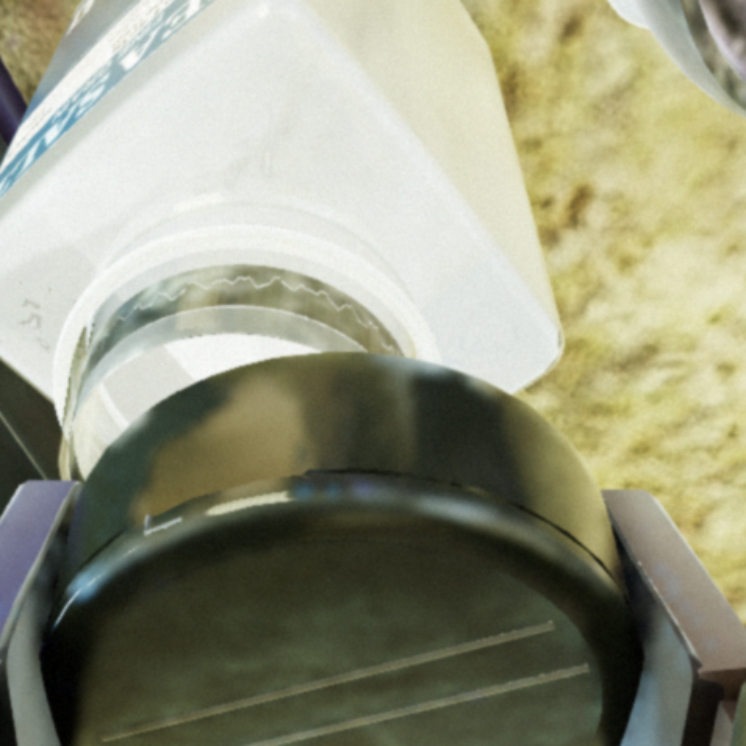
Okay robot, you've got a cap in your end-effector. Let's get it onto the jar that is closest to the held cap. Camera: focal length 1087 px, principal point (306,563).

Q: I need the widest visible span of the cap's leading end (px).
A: 537 px
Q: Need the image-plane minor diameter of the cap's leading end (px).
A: 378 px
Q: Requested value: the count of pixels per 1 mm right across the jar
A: 7.5
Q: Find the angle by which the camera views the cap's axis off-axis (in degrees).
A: 45.6°
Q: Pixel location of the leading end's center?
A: (338,570)
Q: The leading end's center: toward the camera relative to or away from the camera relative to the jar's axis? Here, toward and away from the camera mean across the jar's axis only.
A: Toward
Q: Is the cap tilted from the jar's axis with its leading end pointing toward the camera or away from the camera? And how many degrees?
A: 0.0°
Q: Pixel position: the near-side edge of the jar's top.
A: (244,322)
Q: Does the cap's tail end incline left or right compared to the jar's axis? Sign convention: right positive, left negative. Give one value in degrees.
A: 0.5
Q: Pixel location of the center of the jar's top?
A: (242,481)
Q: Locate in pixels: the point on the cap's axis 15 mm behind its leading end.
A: (339,684)
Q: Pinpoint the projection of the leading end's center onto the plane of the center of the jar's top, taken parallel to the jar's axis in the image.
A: (338,393)
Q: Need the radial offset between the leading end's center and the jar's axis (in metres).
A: 0.019 m
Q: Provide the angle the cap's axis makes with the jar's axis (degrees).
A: 0.5°
